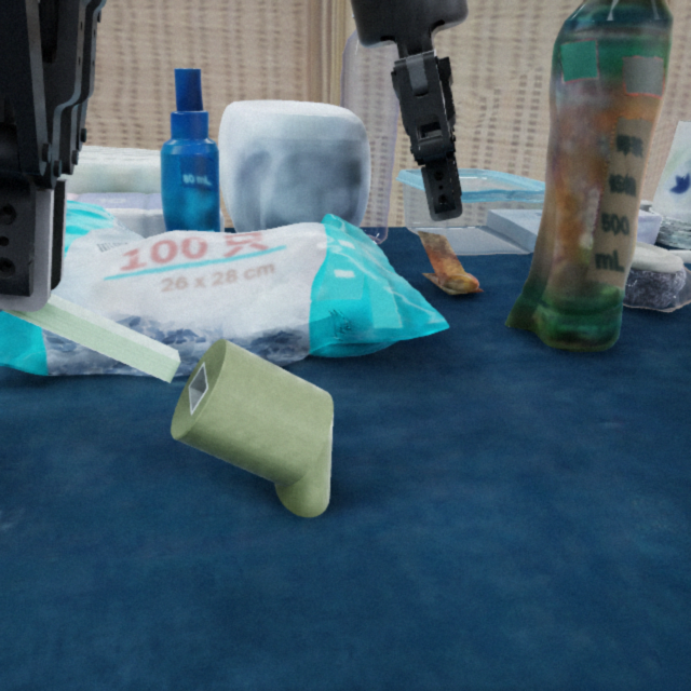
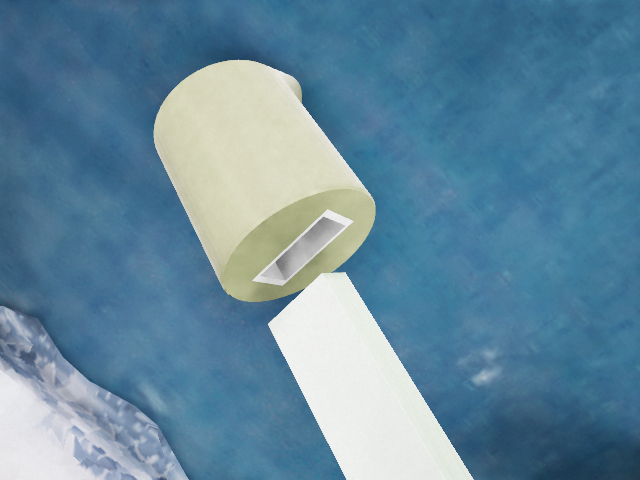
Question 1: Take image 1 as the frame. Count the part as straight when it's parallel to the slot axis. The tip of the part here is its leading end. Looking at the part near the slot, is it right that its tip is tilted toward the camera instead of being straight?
Yes

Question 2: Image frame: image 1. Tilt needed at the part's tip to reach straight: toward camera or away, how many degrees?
Away, 3°

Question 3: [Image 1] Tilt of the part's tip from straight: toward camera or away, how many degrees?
Toward, 3°

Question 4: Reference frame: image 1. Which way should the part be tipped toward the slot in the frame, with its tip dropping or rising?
dropping

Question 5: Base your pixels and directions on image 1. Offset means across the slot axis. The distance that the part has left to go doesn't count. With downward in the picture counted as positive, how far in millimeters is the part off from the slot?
-3.1 mm

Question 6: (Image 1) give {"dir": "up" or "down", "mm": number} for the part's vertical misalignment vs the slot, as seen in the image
{"dir": "up", "mm": 3.1}

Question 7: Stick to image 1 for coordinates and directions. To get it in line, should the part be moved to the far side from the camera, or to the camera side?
To the camera side, 3.8 mm.
